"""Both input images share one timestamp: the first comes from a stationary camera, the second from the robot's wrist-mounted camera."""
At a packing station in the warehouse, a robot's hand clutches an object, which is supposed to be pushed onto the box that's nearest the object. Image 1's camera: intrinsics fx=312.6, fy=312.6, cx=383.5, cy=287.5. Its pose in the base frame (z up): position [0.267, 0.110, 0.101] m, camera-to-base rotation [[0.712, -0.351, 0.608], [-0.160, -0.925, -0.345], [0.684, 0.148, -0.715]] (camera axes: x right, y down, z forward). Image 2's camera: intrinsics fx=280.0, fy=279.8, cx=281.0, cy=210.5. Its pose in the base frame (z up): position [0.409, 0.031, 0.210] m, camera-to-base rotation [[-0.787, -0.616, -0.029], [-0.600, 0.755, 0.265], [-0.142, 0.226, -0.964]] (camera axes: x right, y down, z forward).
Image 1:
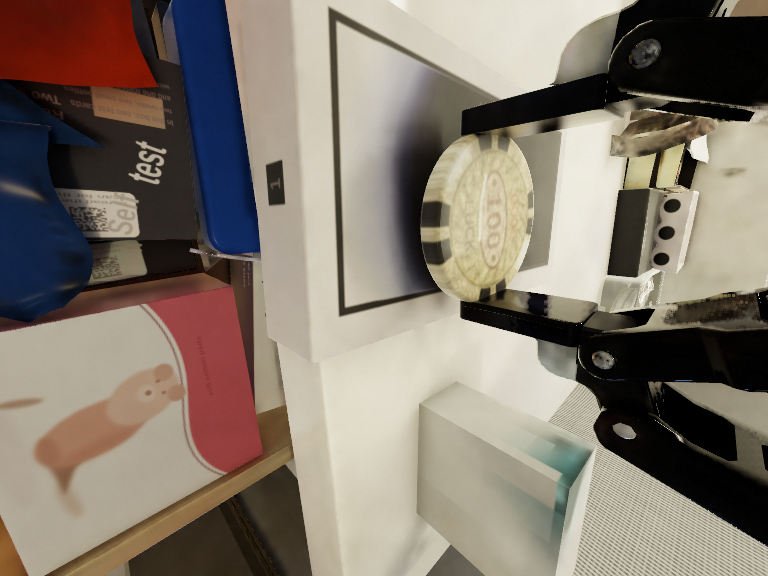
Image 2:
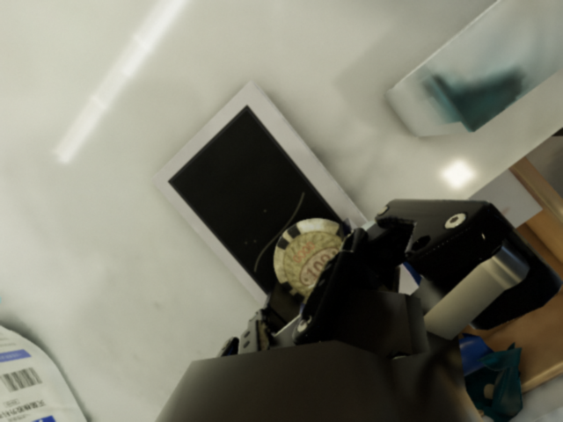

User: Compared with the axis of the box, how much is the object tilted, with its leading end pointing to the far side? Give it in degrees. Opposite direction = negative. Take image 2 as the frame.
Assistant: -1

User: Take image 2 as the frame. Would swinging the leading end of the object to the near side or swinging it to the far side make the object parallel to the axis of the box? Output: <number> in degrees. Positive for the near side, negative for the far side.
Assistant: -1

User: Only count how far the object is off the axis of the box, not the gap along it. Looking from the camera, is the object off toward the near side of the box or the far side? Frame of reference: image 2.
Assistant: Far side

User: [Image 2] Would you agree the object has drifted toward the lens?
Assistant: No
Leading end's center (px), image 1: [476, 221]
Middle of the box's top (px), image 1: [487, 196]
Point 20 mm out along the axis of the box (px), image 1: [535, 193]
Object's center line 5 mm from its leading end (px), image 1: [489, 221]
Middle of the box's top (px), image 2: [282, 234]
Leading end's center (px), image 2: [319, 261]
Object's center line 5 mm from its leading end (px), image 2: [319, 265]
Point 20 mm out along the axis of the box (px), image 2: [278, 244]
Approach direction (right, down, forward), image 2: [0.14, -0.23, 0.96]
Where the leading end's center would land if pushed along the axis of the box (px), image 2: [319, 255]
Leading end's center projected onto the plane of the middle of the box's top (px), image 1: [449, 221]

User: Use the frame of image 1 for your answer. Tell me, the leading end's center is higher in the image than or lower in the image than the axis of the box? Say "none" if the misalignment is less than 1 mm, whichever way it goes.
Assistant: Lower

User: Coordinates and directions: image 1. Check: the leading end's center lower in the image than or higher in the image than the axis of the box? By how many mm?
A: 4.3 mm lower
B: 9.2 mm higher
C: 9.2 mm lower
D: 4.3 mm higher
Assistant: C
